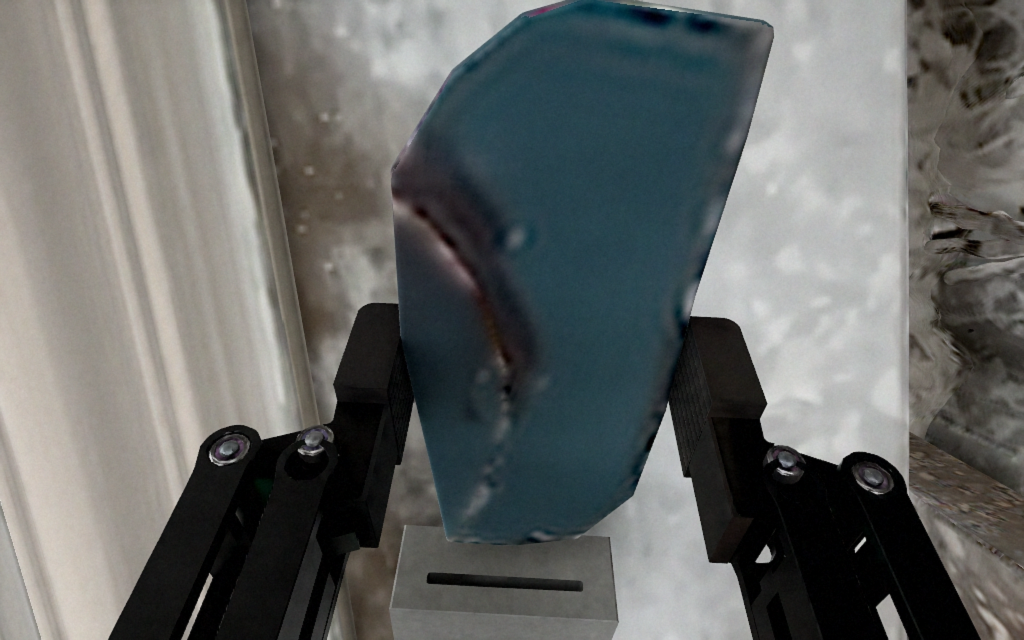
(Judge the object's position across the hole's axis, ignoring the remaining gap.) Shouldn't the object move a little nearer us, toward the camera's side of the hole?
No
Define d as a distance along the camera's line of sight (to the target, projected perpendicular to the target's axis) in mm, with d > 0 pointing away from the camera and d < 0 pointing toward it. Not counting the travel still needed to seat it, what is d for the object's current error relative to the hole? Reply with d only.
-4
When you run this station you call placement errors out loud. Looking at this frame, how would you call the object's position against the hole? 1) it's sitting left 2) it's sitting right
2
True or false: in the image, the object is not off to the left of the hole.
True
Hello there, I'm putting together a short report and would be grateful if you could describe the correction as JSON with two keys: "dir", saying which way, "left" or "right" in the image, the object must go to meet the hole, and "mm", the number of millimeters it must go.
{"dir": "left", "mm": 4}
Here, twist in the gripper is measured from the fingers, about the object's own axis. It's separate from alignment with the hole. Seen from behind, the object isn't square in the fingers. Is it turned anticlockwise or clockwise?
anticlockwise
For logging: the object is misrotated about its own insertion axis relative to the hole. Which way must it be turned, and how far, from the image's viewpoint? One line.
clockwise 7 degrees
